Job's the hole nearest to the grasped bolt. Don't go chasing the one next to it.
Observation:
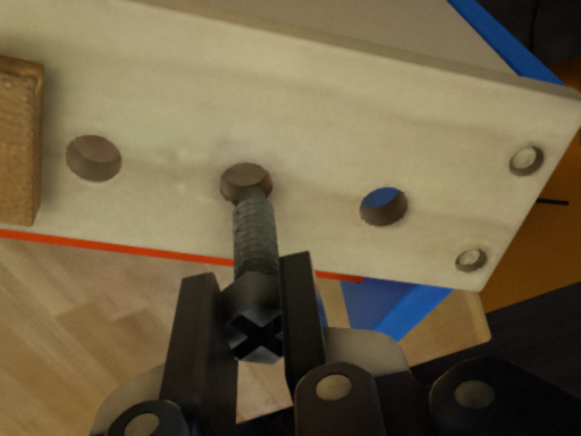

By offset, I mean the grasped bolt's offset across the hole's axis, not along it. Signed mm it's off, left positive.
-1.5 mm
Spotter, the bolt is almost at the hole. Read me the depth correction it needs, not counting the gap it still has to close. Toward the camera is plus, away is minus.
+3.8 mm
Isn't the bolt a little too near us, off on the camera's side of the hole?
No
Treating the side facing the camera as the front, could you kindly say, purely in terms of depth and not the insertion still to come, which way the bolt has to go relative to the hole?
Toward the front
